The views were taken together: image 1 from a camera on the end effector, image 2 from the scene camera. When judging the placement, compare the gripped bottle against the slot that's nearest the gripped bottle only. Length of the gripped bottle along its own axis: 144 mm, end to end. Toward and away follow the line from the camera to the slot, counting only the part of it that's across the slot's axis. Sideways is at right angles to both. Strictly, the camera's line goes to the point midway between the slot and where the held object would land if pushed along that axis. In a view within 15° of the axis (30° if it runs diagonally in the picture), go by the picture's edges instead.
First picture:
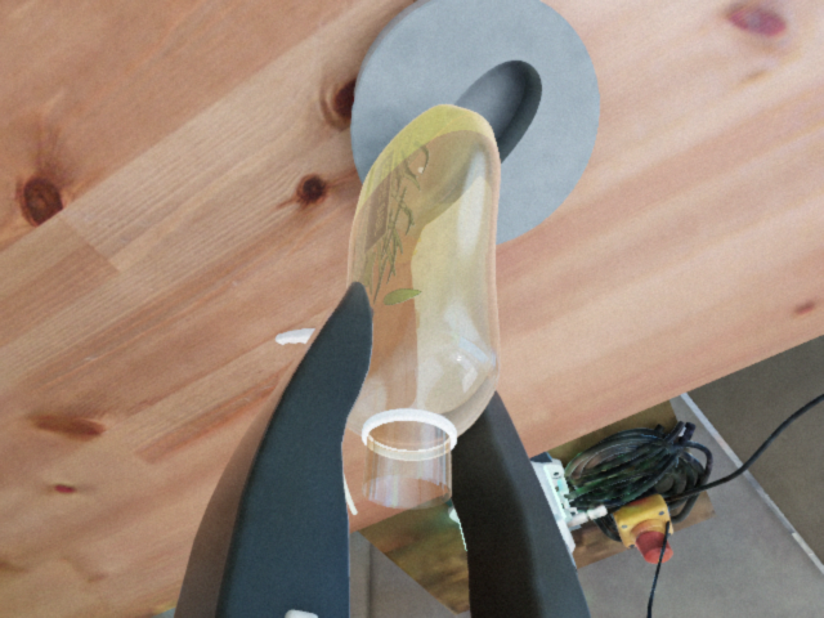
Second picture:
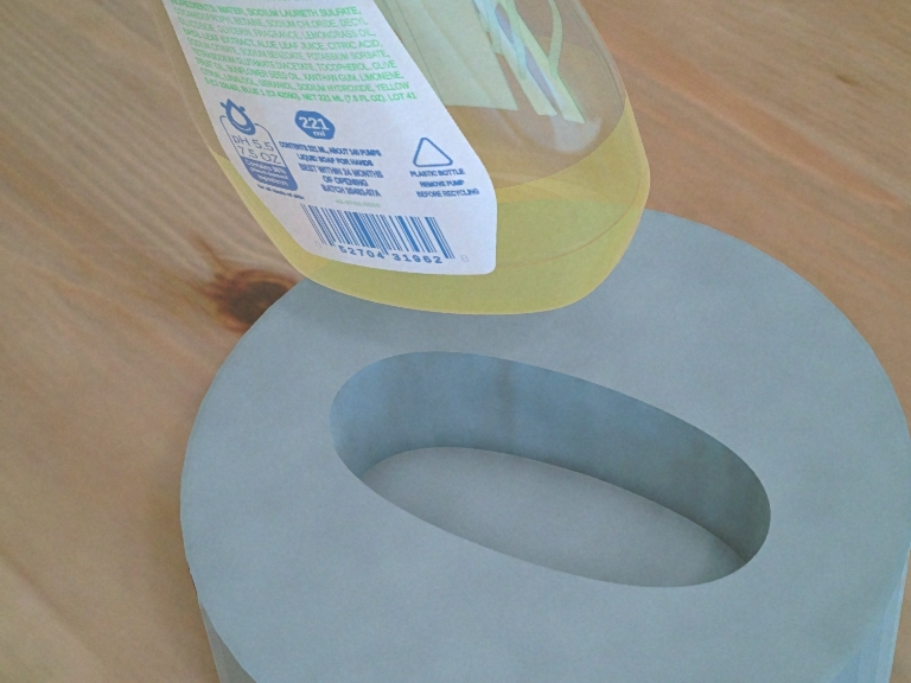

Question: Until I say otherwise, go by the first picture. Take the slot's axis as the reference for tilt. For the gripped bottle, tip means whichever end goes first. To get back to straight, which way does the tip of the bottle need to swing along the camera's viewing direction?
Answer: Away from the camera
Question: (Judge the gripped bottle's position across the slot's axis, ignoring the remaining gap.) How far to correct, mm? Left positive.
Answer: -28.3 mm
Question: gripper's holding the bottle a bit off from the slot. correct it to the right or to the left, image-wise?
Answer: to the right
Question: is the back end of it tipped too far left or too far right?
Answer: left
